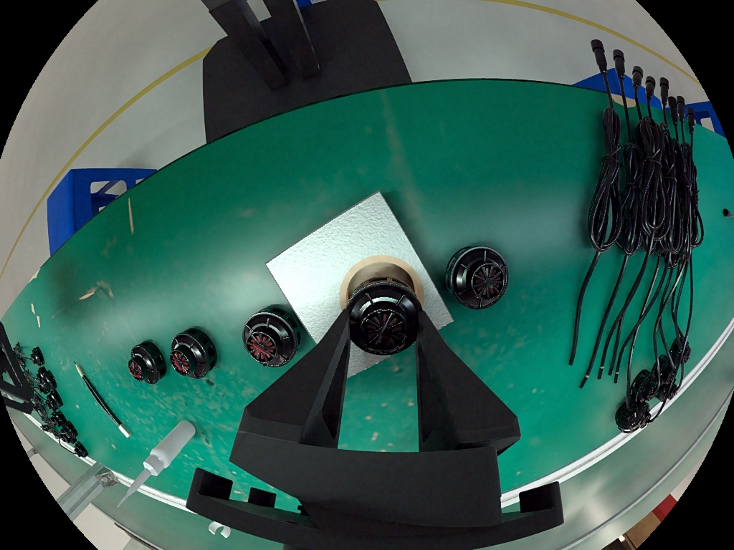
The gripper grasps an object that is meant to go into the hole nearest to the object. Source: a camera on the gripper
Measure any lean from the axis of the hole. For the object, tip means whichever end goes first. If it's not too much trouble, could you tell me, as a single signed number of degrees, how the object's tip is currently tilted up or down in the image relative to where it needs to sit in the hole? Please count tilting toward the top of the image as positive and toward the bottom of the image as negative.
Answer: +4°
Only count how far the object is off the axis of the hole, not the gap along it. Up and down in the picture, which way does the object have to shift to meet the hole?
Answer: Up
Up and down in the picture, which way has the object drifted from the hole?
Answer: Down
